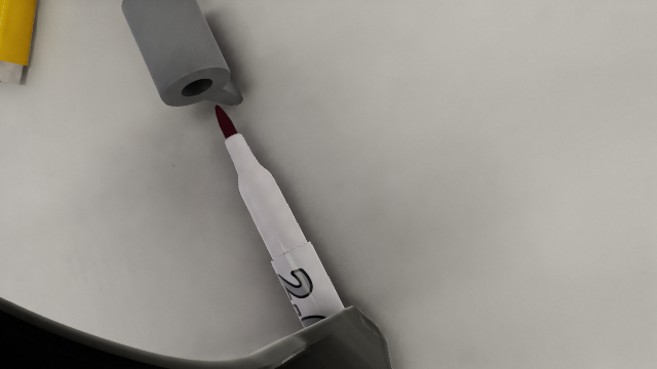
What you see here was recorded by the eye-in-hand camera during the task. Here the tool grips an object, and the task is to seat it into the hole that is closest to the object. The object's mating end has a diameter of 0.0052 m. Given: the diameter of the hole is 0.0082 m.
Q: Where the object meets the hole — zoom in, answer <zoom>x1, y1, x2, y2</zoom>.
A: <zoom>100, 40, 300, 240</zoom>
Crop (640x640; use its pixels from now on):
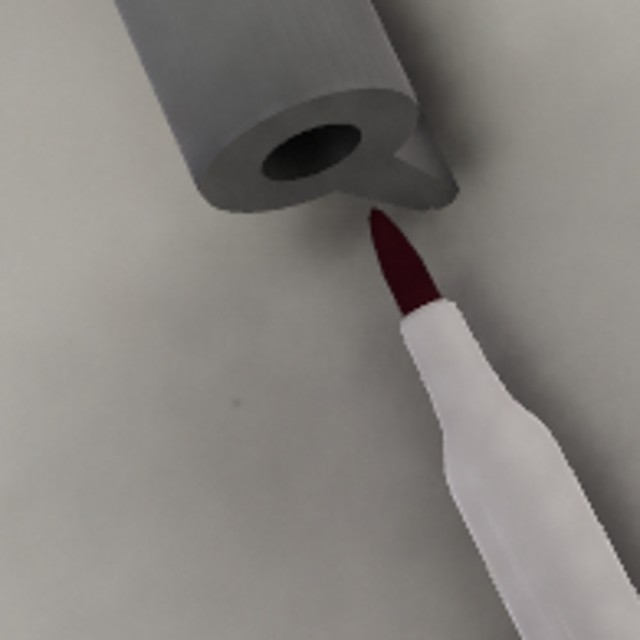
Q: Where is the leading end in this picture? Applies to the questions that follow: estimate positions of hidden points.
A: (372, 208)
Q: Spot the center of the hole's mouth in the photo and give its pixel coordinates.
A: (311, 152)
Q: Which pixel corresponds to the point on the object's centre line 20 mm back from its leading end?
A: (489, 438)
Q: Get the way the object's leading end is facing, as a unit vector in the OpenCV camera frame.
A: [-0.46, -0.88, 0.11]
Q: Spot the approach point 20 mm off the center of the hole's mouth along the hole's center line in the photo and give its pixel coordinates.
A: (416, 380)
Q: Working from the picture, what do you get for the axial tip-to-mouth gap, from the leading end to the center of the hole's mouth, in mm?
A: 6
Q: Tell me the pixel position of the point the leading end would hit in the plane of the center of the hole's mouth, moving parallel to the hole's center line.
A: (342, 142)
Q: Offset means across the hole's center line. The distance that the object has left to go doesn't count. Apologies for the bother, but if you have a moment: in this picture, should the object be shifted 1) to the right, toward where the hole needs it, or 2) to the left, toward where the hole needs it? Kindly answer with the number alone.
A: 2
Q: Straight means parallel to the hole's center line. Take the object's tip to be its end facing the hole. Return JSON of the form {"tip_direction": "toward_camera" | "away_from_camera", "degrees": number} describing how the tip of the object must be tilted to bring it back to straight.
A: {"tip_direction": "away_from_camera", "degrees": 4}
